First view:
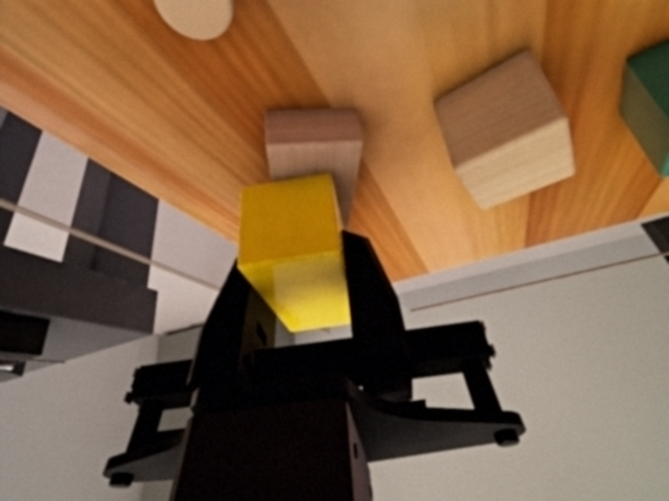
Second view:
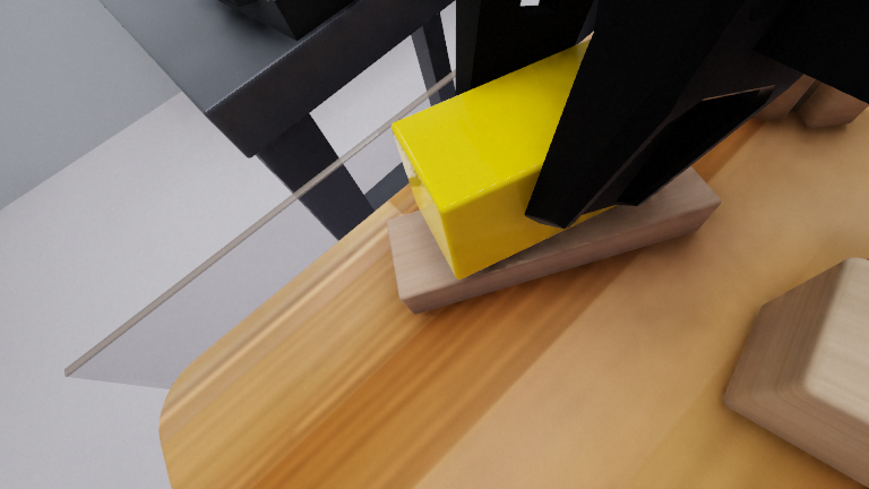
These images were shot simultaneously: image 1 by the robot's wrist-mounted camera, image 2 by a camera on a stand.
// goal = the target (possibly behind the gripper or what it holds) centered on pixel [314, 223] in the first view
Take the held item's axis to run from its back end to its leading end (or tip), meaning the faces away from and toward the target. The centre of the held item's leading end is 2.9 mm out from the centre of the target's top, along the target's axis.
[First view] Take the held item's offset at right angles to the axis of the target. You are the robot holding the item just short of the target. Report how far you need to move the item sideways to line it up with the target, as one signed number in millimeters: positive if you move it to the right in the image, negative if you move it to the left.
+3.8 mm
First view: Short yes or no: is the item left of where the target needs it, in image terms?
Yes
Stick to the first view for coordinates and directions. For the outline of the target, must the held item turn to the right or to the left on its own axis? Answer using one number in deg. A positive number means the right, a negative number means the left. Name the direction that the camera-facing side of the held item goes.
11.2
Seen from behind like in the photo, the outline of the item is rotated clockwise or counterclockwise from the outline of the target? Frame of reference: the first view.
counterclockwise
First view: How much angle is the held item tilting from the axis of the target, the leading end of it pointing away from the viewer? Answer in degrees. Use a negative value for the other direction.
4.0
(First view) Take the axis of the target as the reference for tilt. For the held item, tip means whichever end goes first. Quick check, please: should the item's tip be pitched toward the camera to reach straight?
Yes
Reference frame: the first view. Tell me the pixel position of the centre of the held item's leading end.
[305, 230]
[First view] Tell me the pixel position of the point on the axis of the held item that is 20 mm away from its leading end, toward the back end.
[308, 275]
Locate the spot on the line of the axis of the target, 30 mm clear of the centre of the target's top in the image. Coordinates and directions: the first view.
[321, 294]
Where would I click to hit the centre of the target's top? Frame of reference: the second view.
[535, 211]
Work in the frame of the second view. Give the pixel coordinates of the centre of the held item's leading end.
[531, 195]
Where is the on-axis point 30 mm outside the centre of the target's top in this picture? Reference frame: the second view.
[539, 131]
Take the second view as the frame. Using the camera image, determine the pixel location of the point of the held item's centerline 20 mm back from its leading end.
[538, 141]
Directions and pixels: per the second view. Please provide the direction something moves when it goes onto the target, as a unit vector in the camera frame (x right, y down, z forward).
[0.23, 0.48, 0.85]
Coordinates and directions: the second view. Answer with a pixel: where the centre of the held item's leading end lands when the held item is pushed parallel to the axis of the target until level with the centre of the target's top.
[531, 201]
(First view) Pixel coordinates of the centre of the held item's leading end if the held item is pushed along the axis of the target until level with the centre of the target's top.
[304, 224]
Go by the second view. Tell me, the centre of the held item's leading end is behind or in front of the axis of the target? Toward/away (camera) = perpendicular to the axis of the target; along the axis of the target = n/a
behind
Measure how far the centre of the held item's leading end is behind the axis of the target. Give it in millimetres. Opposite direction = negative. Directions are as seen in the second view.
3.6
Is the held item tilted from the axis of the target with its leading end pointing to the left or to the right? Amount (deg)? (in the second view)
left, 3.2°
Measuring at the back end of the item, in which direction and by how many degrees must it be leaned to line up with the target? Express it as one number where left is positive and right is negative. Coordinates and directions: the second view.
+3.2°
